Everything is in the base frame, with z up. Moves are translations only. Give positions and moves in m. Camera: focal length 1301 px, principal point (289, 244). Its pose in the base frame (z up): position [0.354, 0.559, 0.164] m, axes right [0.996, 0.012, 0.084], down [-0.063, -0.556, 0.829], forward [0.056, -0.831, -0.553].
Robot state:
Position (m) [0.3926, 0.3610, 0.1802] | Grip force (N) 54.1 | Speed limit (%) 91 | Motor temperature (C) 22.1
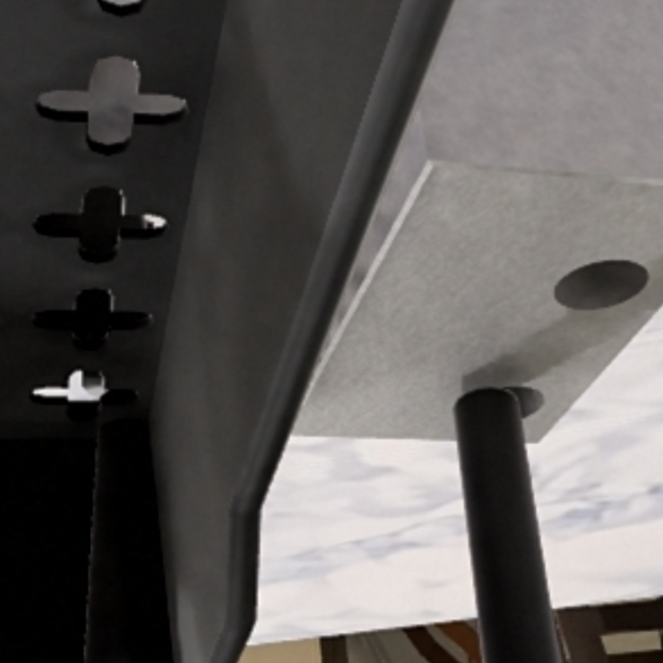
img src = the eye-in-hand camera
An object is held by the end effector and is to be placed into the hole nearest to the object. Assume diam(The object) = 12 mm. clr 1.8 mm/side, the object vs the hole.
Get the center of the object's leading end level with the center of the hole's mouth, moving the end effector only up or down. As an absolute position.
[0.3926, 0.3610, 0.1760]
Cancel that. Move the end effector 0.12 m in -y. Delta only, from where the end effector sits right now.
[0.0000, -0.1200, 0.0000]
